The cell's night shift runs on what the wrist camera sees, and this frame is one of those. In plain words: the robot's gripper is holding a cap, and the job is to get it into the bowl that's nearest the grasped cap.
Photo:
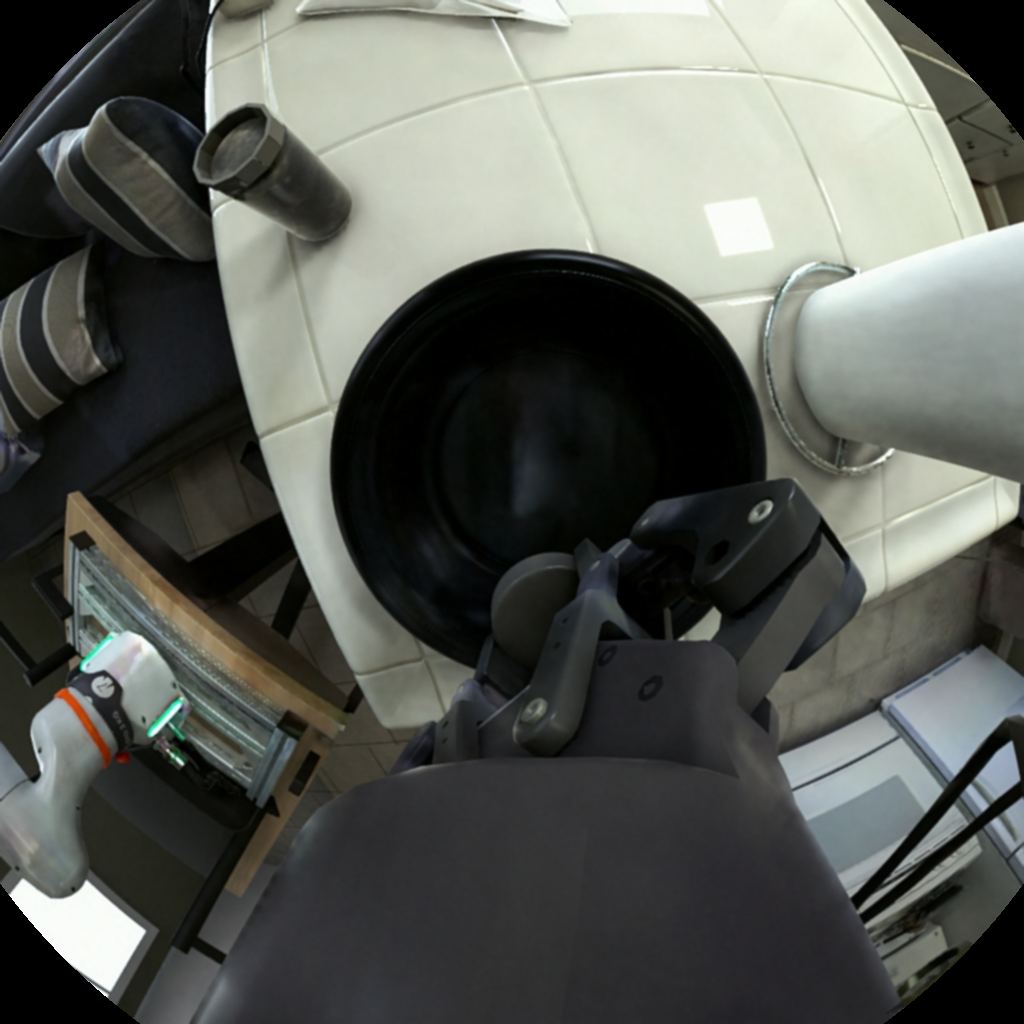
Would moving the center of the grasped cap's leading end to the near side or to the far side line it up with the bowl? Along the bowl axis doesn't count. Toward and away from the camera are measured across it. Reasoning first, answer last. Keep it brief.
Leading end at [550, 606], bowl at [556, 488]
Gap along the axis ≈ 8.0 mm
Pushed straight in, it lands at [549, 597]
Its miss has a component of 107.7 px to the far side
Scale that way ≈ 2.45 px/mm
Offset = 107.7 / 2.45 = 44.0 mm
=> near side
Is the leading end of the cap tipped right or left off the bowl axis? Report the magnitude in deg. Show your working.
Leading end at [550, 606]
10 mm back along its center line: [554, 619]
If it were straight, that would be at [551, 618]
The difference has a component of 3.0 px right
At about 2.74 px/mm, that's 3.0 / 2.74 = 1.1 mm
Its tail end leans asin(1.1 / 10) = 6° that way, so its leading end points left
=> 6° left
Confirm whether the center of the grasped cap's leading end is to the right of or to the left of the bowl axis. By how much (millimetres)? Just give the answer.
7.8 mm left
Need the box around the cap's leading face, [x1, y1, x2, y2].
[491, 552, 607, 654]
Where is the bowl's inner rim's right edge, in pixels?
[747, 465]
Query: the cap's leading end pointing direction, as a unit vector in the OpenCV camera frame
[-0.06, -0.27, 0.96]
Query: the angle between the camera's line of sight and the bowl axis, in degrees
12
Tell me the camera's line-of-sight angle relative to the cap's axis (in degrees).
30
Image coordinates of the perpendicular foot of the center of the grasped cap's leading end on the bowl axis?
[558, 493]
